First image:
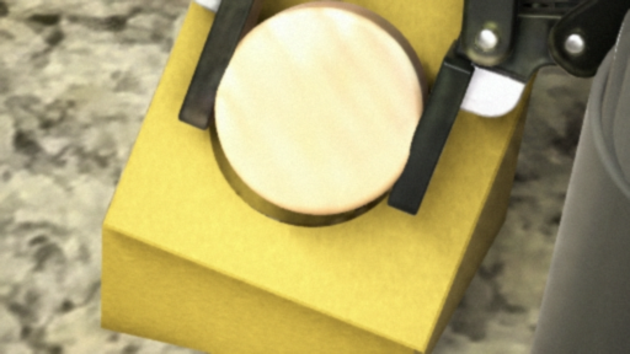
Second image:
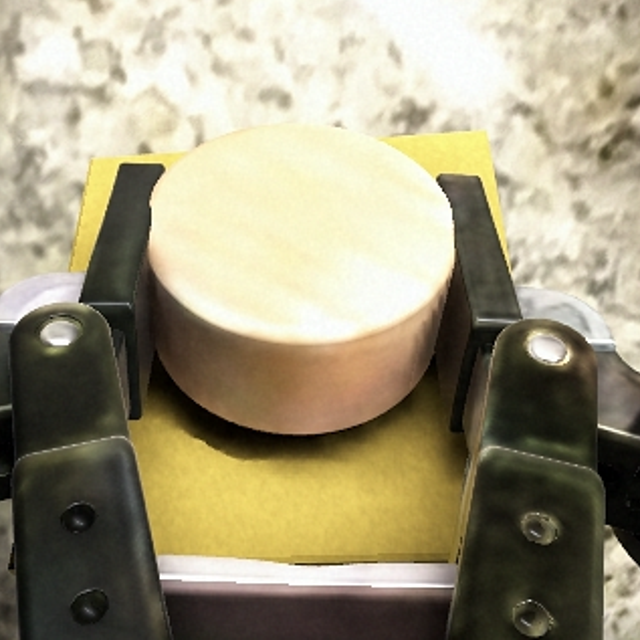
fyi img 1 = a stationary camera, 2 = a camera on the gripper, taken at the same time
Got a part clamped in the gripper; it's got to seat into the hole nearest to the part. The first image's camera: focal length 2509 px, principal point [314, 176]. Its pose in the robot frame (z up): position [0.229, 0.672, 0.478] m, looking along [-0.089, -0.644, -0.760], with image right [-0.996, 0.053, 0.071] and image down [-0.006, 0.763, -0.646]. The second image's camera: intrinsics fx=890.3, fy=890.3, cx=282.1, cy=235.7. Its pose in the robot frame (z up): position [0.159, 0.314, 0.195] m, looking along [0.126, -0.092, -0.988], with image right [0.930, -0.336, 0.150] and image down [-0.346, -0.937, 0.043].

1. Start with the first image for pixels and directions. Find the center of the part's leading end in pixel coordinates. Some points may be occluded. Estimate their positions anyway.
[328, 101]
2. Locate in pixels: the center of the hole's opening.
[313, 123]
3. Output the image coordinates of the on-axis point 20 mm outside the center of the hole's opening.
[321, 125]
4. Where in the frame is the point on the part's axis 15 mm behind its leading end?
[321, 108]
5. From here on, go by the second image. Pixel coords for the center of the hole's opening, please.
[302, 308]
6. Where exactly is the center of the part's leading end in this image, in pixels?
[294, 316]
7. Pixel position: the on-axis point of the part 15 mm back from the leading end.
[298, 252]
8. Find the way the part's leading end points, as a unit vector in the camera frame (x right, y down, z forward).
[-0.03, 0.72, 0.69]
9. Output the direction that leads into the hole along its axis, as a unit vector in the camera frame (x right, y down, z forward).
[0.12, 0.61, 0.78]
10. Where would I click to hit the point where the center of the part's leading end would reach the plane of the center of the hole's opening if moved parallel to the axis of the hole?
[298, 337]
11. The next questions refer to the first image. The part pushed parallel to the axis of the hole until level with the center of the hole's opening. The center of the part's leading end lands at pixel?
[325, 101]
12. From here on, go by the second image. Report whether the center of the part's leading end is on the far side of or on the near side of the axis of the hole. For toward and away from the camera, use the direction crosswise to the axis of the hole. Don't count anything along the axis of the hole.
Near side
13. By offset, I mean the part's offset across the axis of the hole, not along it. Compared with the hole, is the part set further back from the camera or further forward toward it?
Further forward
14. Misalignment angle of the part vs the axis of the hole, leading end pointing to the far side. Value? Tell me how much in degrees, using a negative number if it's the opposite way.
-7
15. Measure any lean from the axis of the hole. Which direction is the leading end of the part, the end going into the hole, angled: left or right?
left
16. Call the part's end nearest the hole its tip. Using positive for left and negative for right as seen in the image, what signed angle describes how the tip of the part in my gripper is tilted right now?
10°
